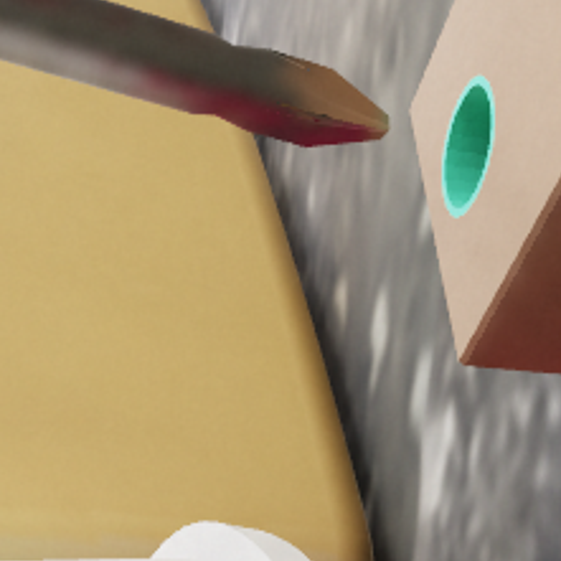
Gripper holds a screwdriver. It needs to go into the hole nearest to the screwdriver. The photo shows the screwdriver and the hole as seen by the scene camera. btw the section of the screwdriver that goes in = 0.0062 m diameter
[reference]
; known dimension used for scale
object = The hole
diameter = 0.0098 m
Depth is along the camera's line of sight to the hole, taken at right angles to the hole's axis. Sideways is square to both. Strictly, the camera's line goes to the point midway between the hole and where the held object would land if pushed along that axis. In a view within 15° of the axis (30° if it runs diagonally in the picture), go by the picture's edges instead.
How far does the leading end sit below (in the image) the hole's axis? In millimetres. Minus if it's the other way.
-1
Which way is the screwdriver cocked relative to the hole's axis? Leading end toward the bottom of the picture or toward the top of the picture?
down
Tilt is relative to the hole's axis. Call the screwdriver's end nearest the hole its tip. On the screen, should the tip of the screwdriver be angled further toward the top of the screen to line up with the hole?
Yes
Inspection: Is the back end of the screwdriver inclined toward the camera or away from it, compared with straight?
The back end is inclined 10° toward the camera.
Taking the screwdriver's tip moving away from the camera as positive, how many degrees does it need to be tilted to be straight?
-10°
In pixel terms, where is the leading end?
[389, 129]
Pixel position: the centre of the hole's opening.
[467, 147]
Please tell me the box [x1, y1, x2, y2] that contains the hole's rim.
[444, 84, 491, 209]
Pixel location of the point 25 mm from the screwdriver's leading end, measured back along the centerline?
[121, 50]
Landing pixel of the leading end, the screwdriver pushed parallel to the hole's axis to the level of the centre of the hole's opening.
[465, 138]
